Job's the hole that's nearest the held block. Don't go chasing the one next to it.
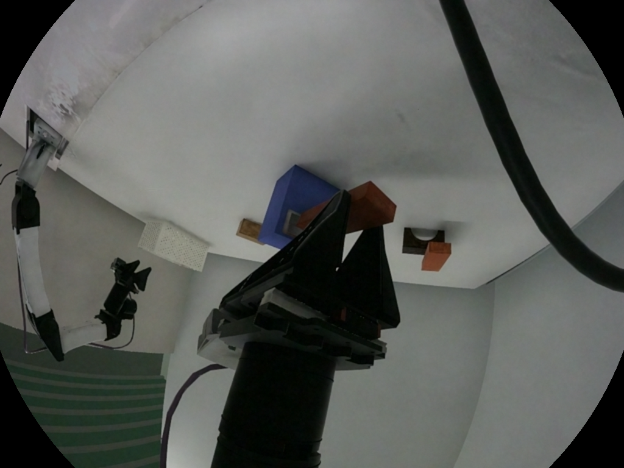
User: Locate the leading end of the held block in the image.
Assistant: (310, 227)

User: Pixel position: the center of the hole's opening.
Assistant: (304, 228)

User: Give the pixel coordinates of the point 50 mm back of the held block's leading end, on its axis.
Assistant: (345, 214)

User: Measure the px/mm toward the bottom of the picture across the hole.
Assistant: 1.1

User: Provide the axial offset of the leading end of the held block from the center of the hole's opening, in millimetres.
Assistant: 4.9 mm

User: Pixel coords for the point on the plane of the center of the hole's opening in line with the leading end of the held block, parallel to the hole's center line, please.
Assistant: (307, 228)

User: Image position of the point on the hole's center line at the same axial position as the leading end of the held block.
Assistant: (307, 227)

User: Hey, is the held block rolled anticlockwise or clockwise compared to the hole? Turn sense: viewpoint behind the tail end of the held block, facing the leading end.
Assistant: clockwise

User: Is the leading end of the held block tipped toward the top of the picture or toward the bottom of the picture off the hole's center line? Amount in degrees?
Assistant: up, 1°

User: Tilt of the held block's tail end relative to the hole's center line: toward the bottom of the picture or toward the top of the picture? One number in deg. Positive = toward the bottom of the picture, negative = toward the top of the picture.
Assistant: 1

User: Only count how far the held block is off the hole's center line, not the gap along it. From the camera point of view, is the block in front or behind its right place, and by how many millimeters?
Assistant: Behind, 3.8 mm

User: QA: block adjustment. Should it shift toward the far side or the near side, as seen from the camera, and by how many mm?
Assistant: Near side, 3.8 mm
